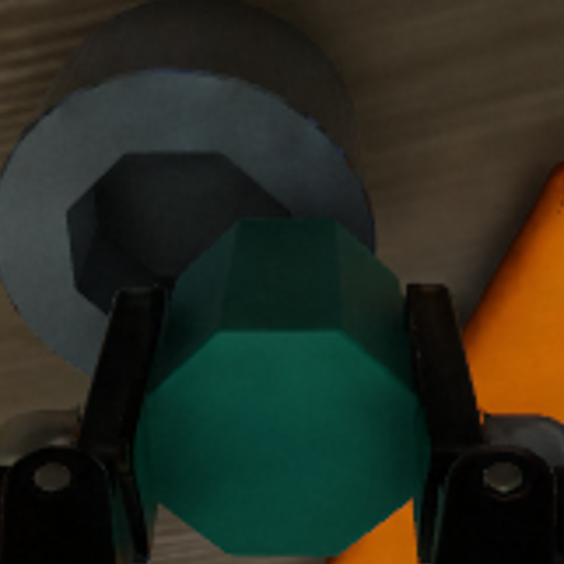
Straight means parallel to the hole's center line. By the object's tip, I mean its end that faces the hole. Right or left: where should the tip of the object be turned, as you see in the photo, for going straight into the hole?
left
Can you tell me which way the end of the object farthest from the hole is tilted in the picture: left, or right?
Left
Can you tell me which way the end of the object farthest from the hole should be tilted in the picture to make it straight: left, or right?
Right
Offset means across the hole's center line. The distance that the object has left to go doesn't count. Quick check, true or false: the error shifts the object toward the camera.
False
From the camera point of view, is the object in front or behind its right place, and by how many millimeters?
Behind, 7.9 mm
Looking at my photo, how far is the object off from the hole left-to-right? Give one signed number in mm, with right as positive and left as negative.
+19.0 mm
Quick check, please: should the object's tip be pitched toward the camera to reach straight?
Yes
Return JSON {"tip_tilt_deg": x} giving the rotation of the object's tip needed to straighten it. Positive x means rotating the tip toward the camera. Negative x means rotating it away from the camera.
{"tip_tilt_deg": 8}
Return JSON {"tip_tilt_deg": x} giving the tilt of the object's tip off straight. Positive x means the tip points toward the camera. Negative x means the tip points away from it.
{"tip_tilt_deg": -8}
